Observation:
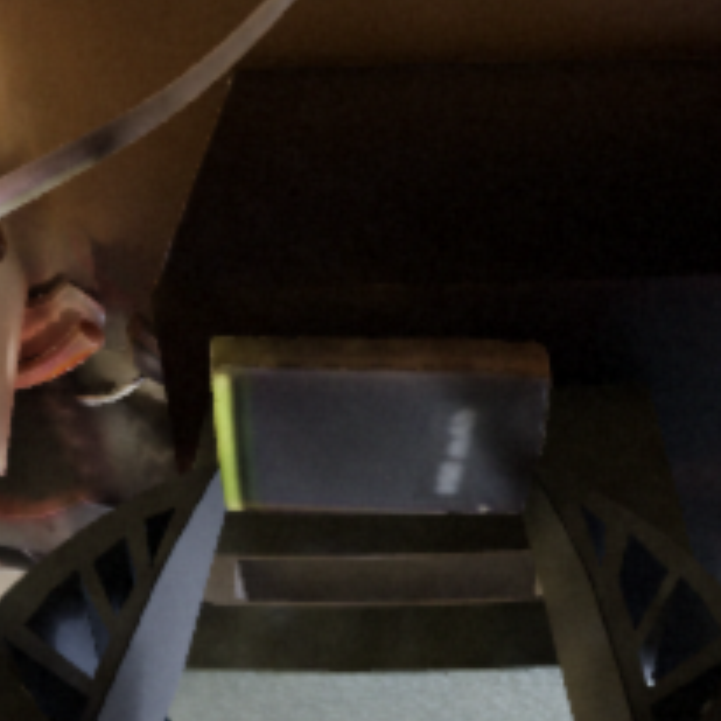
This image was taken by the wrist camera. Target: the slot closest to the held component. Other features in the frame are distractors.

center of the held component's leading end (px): [379, 505]
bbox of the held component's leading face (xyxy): [245, 491, 525, 518]
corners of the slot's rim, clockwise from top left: [237, 559], [541, 553], [546, 595], [230, 600]
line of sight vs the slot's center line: 37°
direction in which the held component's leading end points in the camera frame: [0.06, 0.86, 0.51]
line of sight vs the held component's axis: 40°
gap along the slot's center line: 20.7 mm
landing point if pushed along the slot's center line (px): [385, 572]
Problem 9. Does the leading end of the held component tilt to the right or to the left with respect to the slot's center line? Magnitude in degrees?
left, 1°
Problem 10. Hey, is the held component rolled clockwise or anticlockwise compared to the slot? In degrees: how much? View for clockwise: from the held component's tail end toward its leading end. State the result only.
0°
